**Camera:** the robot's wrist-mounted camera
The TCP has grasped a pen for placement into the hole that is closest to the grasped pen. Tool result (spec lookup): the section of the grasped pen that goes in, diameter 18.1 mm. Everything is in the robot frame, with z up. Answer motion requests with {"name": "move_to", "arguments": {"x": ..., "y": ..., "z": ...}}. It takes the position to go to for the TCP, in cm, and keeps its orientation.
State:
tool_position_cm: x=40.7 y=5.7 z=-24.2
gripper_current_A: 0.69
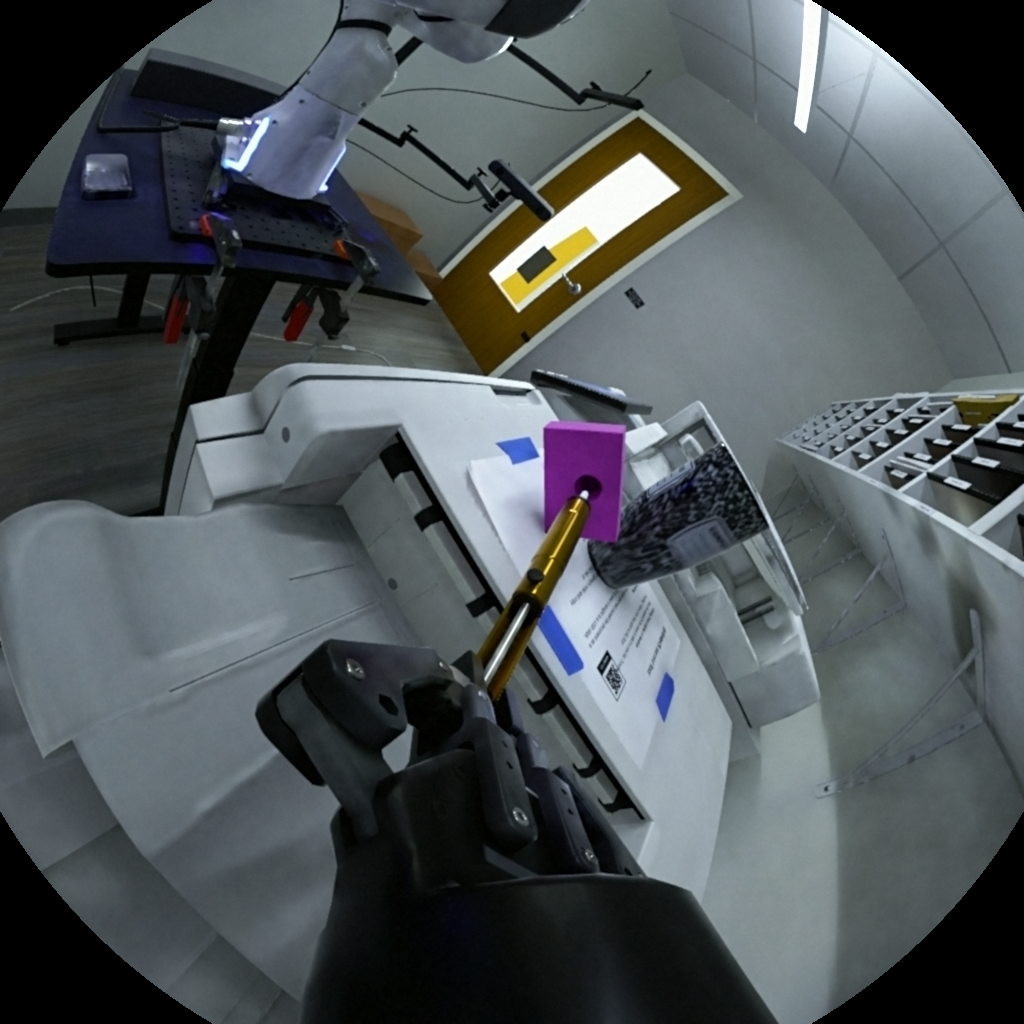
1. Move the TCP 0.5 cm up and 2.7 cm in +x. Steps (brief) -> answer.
Now at x=40.7 y=5.7 z=-24.2
Move by x=2.7 y=0.0 z=0.5
x: 40.7 + 2.7 = 43.4
y: 5.7 + 0.0 = 5.7
z: -24.2 + 0.5 = -23.7
Final answer: {"name": "move_to", "arguments": {"x": 43.4, "y": 5.7, "z": -23.7}}
